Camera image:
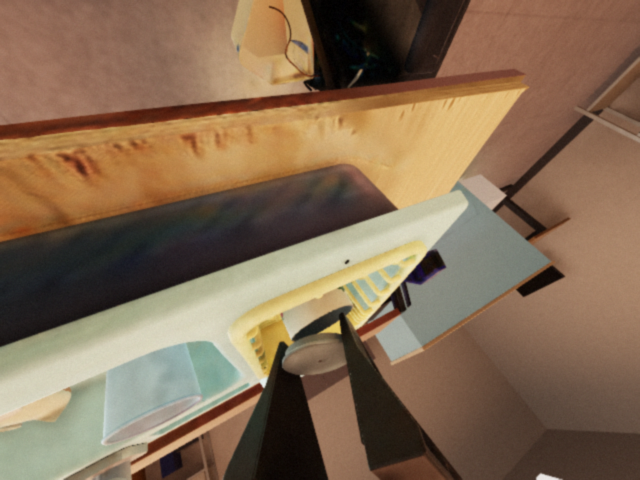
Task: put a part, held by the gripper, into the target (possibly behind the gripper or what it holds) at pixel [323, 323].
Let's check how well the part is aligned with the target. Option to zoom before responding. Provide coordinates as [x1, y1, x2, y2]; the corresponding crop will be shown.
[270, 270, 410, 410]
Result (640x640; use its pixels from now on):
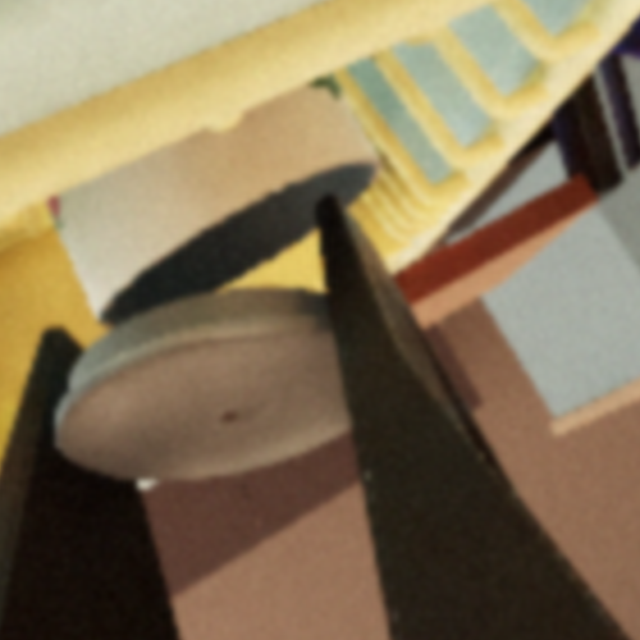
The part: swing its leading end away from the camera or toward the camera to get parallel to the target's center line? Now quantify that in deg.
17° toward
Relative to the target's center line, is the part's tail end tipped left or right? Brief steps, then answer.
Leading end at [219, 359]
10 mm back along its center line: [232, 434]
If it were straight, that would be at [253, 431]
The difference has a component of 20.1 px left
At about 7.68 px/mm, that's 20.1 / 7.68 = 2.6 mm
Its tail end leans asin(2.6 / 10) = 15° that way, so its leading end points right
So: Left
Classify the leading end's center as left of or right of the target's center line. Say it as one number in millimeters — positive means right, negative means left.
-10.1
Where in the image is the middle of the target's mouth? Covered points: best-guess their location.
[244, 242]
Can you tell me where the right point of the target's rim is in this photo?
[375, 168]
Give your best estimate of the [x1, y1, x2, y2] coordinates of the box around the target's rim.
[104, 159, 373, 321]
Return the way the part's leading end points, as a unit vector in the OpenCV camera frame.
[-0.17, -0.66, 0.73]
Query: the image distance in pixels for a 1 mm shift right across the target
7.3
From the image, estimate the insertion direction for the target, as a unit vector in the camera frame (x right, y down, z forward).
[-0.46, -0.75, 0.47]
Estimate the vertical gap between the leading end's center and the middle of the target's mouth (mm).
10.5
